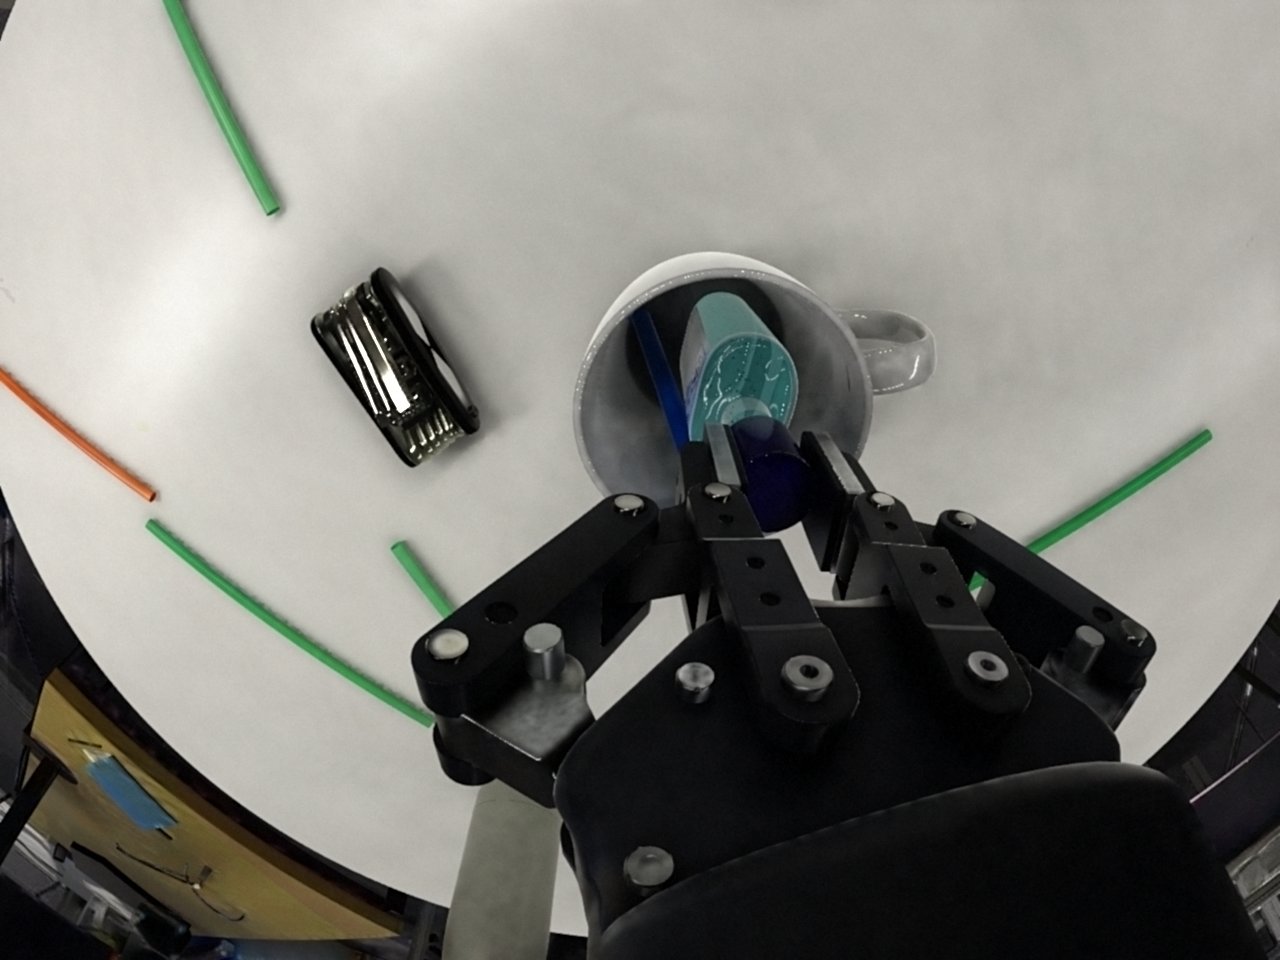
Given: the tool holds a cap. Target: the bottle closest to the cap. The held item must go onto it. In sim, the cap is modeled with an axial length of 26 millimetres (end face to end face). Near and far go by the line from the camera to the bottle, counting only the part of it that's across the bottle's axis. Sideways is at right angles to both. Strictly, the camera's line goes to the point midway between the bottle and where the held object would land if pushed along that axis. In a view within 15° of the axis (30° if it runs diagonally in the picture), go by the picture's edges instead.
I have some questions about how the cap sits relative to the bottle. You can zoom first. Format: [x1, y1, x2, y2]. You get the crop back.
[660, 300, 840, 480]
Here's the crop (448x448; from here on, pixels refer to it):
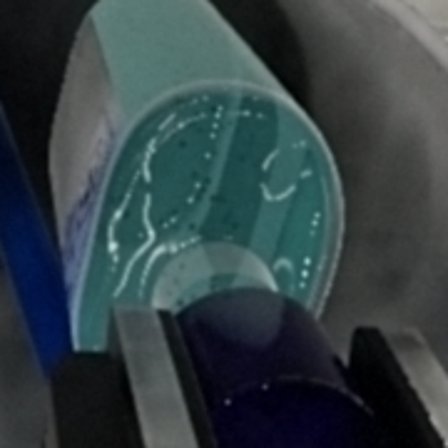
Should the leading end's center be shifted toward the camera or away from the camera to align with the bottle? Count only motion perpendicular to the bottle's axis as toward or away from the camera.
Toward
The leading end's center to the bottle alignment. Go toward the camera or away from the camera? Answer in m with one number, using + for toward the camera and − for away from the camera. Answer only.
+0.0041
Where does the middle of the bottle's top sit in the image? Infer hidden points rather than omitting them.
(217, 302)
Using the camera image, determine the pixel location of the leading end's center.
(239, 375)
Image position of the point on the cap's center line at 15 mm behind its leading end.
(262, 434)
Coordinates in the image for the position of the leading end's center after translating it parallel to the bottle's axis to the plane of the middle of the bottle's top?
(224, 333)
